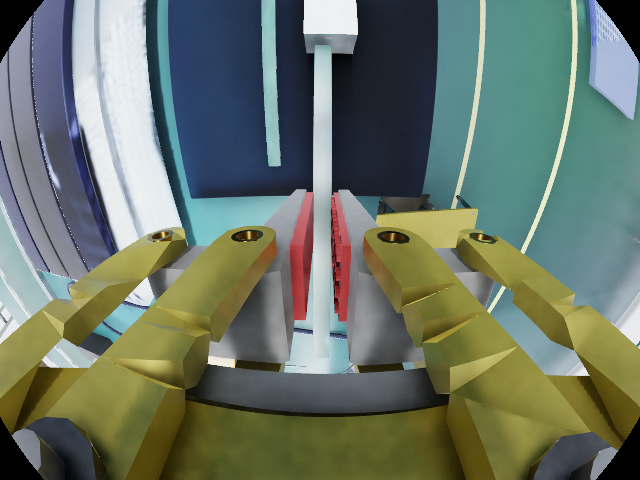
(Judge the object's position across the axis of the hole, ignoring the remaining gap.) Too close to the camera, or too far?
Too far.
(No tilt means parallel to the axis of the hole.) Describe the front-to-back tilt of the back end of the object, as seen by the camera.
Leaning toward the camera
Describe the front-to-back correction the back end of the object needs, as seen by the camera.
Leaning away from the camera
